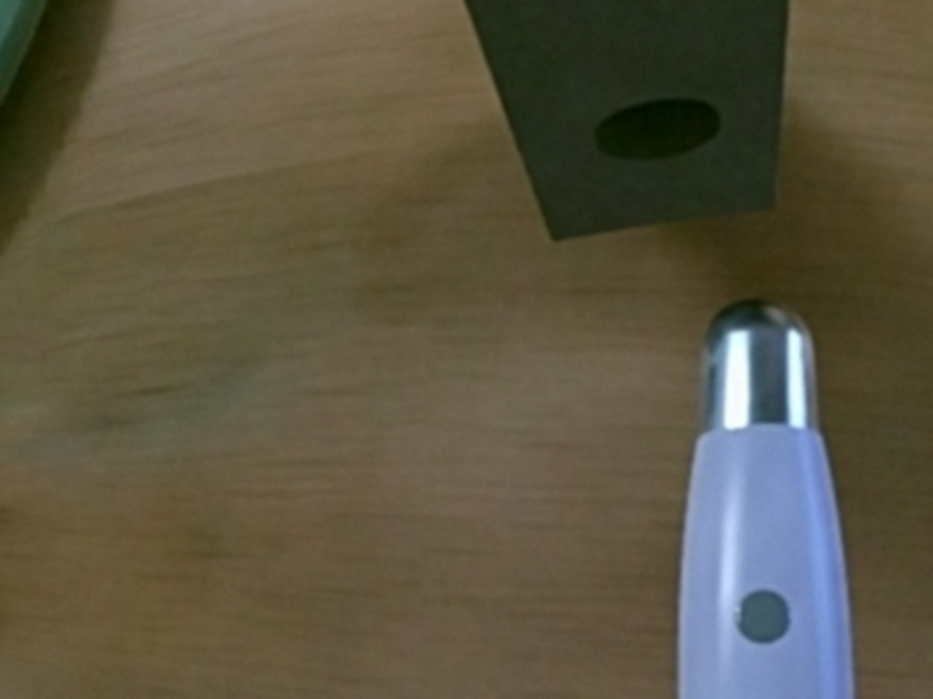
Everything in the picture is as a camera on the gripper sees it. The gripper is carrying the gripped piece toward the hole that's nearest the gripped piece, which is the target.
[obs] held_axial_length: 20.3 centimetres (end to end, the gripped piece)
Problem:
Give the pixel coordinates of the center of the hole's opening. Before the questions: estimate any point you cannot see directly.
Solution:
(657, 130)

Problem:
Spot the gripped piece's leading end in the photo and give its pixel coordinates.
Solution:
(755, 303)

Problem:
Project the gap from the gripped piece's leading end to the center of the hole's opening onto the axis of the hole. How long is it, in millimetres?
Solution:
34.2 mm

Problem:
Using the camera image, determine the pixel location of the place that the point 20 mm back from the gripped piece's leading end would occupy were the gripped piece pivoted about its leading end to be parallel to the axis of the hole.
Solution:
(784, 463)

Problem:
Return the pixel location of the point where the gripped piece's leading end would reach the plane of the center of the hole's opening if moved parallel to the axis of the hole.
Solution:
(714, 100)

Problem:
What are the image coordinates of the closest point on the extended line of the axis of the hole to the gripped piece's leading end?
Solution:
(687, 332)

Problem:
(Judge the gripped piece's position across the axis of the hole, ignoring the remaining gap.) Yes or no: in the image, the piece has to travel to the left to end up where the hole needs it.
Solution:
Yes

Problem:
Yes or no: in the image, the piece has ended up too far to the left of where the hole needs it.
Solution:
No

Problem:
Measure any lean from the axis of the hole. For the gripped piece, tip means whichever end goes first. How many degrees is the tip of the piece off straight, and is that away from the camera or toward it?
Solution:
3°, away from the camera

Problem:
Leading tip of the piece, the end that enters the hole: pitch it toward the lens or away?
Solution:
Toward the lens

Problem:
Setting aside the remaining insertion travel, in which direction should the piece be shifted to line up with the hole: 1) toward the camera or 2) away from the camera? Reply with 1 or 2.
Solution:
2

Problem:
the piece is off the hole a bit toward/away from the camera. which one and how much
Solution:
toward, 4.4 mm

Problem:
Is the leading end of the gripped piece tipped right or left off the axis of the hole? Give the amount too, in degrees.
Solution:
7° right

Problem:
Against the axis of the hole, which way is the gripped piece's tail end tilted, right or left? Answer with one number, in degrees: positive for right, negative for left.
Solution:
-7
